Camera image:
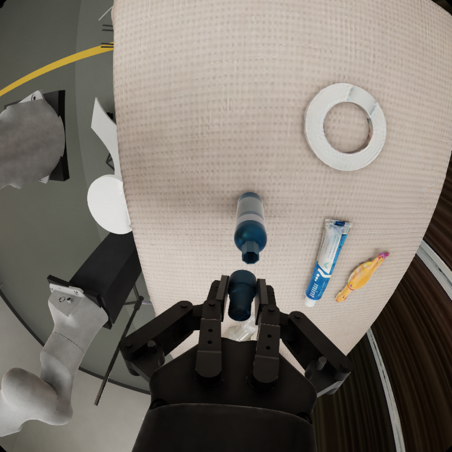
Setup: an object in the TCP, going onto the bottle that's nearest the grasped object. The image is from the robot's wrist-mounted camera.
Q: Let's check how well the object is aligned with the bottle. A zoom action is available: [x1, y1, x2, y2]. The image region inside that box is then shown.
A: [210, 240, 310, 340]
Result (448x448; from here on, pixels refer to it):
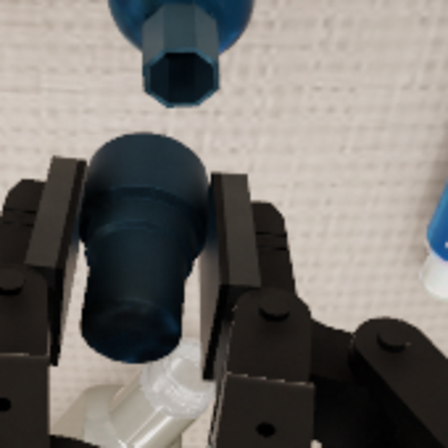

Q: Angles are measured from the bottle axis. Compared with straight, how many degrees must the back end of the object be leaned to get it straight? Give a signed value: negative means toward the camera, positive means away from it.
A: +3°

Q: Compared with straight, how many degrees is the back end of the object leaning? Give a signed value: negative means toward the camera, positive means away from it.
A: -3°

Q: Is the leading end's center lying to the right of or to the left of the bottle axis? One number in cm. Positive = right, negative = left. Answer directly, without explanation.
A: -0.7

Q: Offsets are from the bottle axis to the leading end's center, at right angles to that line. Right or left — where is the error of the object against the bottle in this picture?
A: Left

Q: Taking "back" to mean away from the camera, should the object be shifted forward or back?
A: back

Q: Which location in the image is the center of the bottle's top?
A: (181, 78)

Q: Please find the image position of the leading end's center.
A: (147, 177)

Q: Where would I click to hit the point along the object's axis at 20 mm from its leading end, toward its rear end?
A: (143, 247)

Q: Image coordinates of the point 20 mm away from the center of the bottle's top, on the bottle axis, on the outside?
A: (181, 137)

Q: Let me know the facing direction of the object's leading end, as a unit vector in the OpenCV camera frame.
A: [0.11, -0.46, 0.88]

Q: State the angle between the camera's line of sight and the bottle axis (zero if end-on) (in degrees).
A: 39°

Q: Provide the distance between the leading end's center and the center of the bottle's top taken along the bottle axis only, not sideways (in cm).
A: 3.4 cm

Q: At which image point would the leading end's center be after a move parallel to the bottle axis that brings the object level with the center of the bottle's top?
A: (151, 72)

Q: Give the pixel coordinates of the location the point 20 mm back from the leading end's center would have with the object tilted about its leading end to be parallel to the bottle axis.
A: (144, 251)
